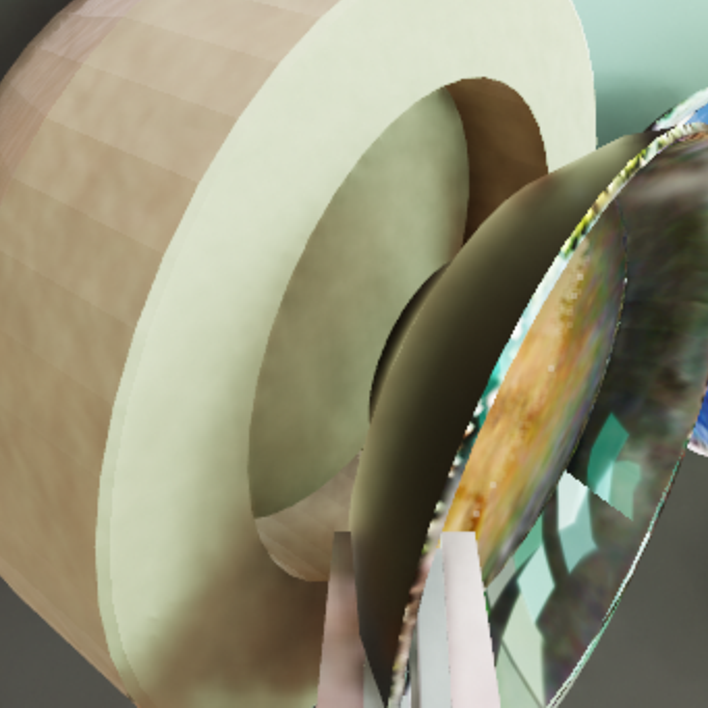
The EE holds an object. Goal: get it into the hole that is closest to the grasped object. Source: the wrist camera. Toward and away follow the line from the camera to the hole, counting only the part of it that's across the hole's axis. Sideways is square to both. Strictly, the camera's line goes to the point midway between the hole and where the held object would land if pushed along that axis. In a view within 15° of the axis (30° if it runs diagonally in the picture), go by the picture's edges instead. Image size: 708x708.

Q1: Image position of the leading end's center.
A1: (435, 353)
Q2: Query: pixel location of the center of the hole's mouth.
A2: (430, 322)
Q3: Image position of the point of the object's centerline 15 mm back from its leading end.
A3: (526, 403)
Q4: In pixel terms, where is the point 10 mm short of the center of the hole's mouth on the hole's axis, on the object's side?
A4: (489, 349)
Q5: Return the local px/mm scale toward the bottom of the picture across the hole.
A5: 7.2
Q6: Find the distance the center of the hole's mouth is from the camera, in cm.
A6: 13.7 cm
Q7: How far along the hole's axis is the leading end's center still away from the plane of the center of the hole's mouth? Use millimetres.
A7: 2 mm
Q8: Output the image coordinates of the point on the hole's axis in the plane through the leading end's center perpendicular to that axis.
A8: (444, 328)
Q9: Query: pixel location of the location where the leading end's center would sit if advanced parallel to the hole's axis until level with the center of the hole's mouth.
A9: (421, 346)
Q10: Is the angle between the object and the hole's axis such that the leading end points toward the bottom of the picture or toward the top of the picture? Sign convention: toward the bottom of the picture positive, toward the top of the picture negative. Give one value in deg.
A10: -3
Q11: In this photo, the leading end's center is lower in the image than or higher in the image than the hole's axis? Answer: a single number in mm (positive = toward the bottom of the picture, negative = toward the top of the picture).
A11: 4
